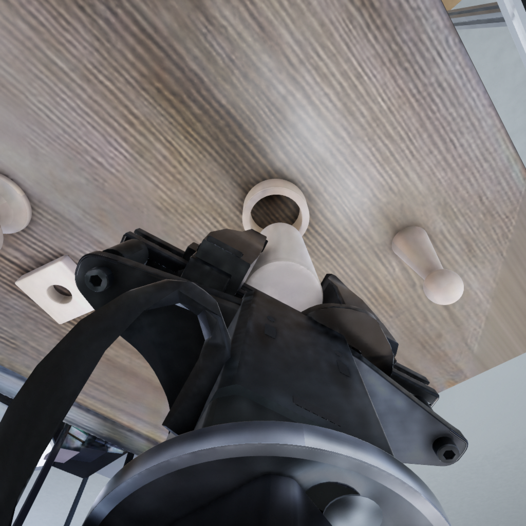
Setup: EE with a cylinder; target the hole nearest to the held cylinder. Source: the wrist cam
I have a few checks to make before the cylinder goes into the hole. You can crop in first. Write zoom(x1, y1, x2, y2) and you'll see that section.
zoom(120, 130, 410, 420)
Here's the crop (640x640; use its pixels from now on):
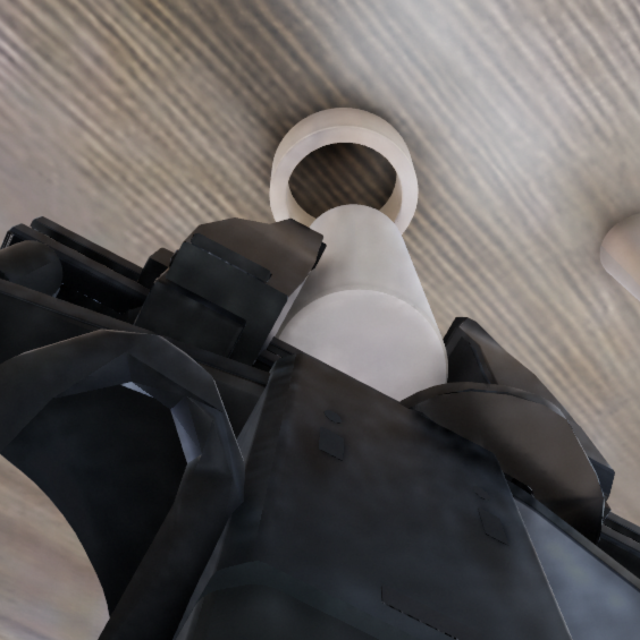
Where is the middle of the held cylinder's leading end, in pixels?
(352, 256)
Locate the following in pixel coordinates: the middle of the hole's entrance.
(343, 198)
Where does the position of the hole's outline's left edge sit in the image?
(285, 203)
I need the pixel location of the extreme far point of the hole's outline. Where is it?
(348, 248)
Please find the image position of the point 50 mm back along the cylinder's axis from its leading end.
(355, 305)
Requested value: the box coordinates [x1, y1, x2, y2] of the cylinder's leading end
[300, 204, 405, 306]
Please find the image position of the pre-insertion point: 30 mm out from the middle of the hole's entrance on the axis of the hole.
(348, 253)
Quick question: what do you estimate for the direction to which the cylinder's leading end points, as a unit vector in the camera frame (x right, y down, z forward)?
[0.04, -0.26, 0.97]
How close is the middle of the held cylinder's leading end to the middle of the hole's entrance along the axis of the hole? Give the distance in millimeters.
5.8 mm
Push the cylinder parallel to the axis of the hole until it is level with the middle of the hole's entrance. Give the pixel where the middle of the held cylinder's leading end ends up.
(351, 246)
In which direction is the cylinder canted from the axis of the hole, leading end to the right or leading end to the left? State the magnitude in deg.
right, 0.5°
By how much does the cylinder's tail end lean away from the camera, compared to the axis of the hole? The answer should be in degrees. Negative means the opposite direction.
-18.4
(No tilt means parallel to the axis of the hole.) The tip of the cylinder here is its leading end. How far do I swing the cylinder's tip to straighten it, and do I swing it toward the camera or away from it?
18.4°, toward the camera
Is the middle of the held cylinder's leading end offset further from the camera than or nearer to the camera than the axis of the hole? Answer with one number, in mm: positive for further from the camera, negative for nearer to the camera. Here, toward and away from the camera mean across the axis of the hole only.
15.2
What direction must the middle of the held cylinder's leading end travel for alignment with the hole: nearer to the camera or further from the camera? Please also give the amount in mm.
nearer, 15.2 mm
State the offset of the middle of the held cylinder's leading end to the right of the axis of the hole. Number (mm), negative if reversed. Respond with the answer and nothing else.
1.1
